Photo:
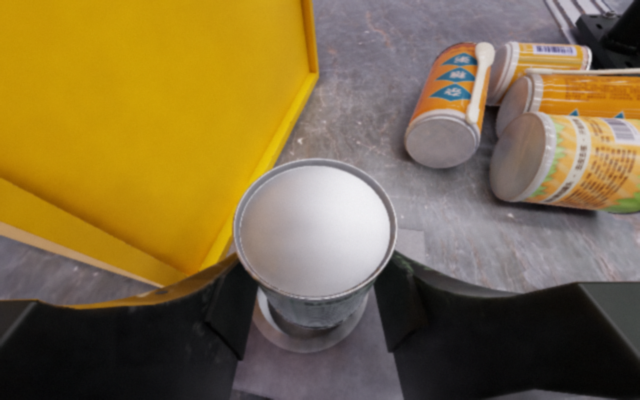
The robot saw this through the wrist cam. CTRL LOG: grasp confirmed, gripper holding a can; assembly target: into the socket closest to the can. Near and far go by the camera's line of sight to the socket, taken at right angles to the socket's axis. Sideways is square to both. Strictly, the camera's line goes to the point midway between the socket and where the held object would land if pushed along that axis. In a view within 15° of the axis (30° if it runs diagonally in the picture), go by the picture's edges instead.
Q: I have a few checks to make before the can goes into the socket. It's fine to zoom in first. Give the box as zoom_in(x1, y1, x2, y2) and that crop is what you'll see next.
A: zoom_in(200, 160, 400, 360)
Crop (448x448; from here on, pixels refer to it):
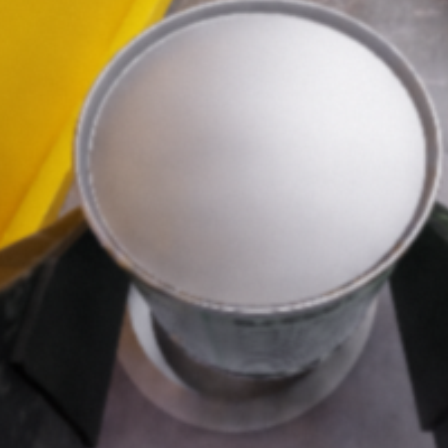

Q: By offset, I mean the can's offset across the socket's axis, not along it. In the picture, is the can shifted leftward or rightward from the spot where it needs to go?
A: It's shifted rightward.

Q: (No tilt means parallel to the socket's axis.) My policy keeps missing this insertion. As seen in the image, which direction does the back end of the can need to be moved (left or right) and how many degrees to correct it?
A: Left, 6 degrees

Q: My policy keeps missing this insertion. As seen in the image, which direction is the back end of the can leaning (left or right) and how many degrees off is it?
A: Right, 6 degrees

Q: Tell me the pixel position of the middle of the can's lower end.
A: (260, 247)

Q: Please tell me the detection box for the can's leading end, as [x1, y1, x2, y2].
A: [142, 147, 378, 378]

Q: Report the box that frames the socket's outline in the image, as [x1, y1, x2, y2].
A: [127, 166, 354, 400]

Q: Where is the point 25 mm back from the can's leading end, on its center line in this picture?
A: (260, 211)

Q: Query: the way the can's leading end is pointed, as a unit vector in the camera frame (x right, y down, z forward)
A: [-0.01, 0.60, 0.80]

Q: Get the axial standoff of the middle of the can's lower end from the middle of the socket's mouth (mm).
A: 18

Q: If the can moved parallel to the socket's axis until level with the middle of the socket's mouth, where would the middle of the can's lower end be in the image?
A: (266, 265)
